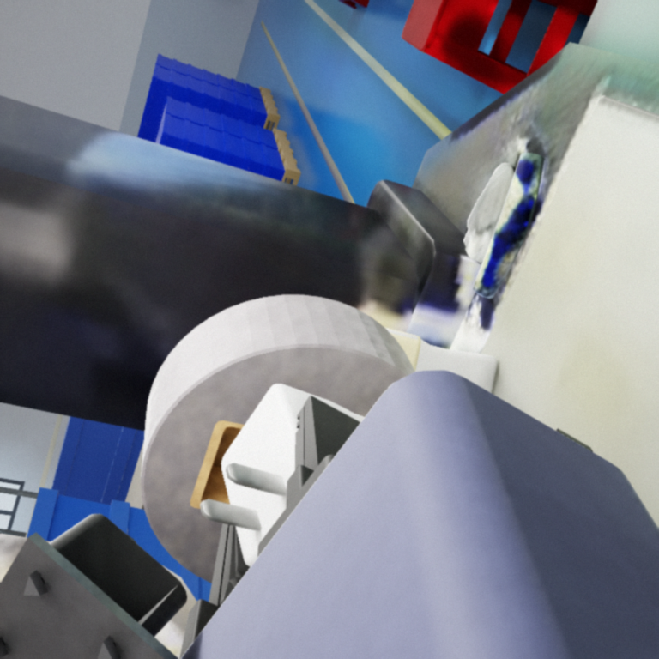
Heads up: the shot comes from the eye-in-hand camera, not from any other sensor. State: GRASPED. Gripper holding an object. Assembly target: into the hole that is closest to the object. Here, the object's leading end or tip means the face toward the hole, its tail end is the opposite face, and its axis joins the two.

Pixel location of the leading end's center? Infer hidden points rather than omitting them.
[332, 447]
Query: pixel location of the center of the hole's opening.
[299, 481]
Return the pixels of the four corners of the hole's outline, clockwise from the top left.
[225, 425], [397, 459], [365, 532], [199, 504]
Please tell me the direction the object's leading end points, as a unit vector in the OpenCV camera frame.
[-0.28, -0.55, 0.79]
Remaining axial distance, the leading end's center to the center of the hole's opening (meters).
0.0299 m
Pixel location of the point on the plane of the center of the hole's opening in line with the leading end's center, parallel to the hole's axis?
[318, 397]
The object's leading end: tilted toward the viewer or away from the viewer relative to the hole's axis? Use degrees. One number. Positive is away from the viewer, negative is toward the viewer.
-10
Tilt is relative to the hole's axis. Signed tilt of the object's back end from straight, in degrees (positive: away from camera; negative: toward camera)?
+10°
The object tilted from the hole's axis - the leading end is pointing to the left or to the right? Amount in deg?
5° left
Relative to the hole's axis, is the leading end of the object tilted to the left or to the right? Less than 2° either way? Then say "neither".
Left
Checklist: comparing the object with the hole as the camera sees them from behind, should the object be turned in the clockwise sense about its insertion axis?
No
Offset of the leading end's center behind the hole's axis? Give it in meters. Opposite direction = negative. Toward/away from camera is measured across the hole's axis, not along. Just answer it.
-0.0326
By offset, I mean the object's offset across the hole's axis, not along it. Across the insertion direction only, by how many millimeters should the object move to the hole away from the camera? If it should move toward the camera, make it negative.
+32.6 mm
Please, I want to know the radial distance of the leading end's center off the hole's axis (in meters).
0.0352
